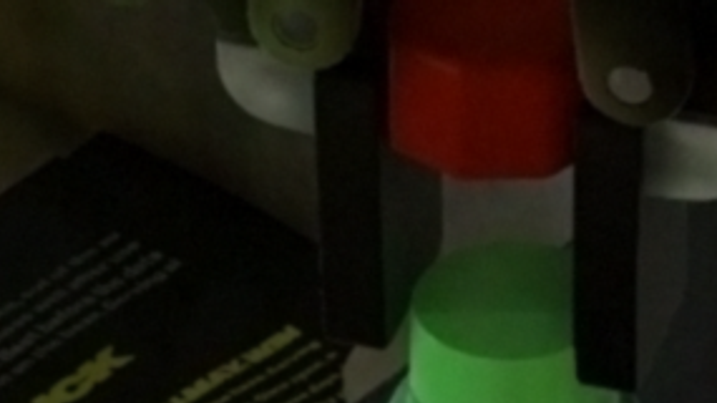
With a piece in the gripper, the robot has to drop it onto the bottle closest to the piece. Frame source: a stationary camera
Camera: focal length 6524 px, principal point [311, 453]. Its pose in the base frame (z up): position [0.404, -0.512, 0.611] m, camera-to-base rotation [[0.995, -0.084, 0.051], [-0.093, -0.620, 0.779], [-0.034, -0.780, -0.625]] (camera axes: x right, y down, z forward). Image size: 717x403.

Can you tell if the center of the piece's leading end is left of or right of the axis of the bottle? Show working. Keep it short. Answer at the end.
Leading end at [495, 124], bottle at [510, 298]
Gap along the axis ≈ 21.5 mm
Pushed straight on, it lands at [498, 284]
Its miss has a component of 11.9 px left
Scale that way ≈ 9.18 px/mm
Offset = 11.9 / 9.18 = 1.3 mm
Answer: Left
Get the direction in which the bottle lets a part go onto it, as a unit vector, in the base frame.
[0.00, 0.00, -1.00]
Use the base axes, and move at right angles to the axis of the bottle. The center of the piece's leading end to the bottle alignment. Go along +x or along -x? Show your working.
Move right ≈ 1.3 mm, along [0.99, -0.10, 0.00]
Move farther from the camera ≈ -2.6 mm, along [0.10, 0.99, 0.00]
x: 1.3 × 0.99 + -2.6 × 0.1 = 1.0 mm
Answer: +x
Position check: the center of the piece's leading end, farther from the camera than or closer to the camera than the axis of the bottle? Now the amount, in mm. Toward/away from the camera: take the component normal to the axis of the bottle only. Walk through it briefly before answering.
Leading end at [495, 124], bottle at [510, 298]
Gap along the axis ≈ 21.5 mm
Pushed straight on, it lands at [498, 284]
Its miss has a component of 14.4 px farther from the camera
Scale that way ≈ 5.57 px/mm
Offset = 14.4 / 5.57 = 2.6 mm
Answer: Farther, 2.6 mm
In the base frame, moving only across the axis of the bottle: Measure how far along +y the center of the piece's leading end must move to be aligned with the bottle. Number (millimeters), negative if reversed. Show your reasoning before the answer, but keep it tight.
Move right ≈ 1.3 mm, along [0.99, -0.10, 0.00]
Move farther from the camera ≈ -2.6 mm, along [0.10, 0.99, 0.00]
y: 1.3 × -0.1 + -2.6 × 0.99 = -2.7 mm
Answer: -2.7
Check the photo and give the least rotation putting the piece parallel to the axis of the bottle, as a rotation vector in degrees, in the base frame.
[5, -2, 0]
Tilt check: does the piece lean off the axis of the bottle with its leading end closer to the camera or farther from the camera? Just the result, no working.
Closer
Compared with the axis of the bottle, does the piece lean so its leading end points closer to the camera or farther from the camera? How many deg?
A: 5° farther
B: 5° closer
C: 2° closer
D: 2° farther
B
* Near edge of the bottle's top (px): [512, 361]
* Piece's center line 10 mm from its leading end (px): [496, 43]
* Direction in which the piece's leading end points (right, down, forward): [0.00, 0.83, 0.55]
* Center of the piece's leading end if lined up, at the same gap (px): [508, 138]
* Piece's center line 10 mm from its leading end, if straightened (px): [494, 47]
